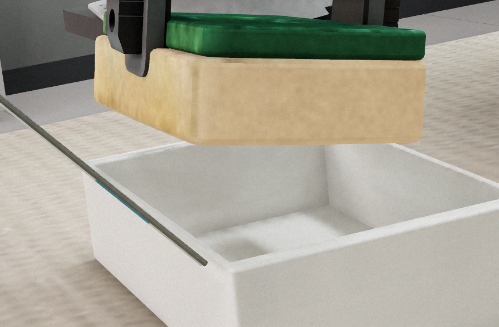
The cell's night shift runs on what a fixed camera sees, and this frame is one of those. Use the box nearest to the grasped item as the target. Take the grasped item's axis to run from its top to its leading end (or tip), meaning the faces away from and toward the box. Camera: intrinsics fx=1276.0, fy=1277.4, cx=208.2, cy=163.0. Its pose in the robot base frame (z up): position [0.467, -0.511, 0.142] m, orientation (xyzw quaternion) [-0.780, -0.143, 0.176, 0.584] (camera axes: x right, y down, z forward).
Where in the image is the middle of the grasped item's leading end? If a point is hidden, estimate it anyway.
x=244, y=120
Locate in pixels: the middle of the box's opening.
x=282, y=176
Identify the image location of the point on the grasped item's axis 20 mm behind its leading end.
x=247, y=53
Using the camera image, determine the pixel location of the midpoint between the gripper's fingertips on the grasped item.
x=251, y=66
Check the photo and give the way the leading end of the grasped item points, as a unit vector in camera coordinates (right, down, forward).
[-0.04, 0.99, 0.14]
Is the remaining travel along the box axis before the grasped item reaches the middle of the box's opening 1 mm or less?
No
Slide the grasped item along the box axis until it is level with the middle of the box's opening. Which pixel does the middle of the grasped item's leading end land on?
x=250, y=183
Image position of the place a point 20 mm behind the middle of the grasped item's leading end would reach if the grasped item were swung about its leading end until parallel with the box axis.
x=237, y=54
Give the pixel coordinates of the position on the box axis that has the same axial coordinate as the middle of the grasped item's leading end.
x=276, y=113
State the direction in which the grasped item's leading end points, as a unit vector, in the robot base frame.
[-0.08, -0.17, -0.98]
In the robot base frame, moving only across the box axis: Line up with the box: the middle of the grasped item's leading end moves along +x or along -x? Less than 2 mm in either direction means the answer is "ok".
+x
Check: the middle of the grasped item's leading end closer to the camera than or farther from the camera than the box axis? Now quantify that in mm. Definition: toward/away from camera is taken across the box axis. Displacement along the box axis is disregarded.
4 mm closer
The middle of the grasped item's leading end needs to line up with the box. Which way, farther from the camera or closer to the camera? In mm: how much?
4 mm farther
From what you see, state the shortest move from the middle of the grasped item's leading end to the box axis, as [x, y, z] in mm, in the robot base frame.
[7.0, 8.1, 0.0]
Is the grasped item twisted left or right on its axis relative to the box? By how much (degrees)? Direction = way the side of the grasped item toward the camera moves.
0.8° left
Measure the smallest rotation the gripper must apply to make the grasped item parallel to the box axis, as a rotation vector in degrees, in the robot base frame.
[10, -5, 0]
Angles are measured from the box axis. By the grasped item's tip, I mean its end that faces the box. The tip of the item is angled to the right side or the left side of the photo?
It is angled to the left side.
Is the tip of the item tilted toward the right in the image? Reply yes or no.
no
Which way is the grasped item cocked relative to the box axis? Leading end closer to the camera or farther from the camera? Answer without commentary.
Closer
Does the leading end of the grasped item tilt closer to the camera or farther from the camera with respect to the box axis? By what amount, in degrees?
6.9° closer
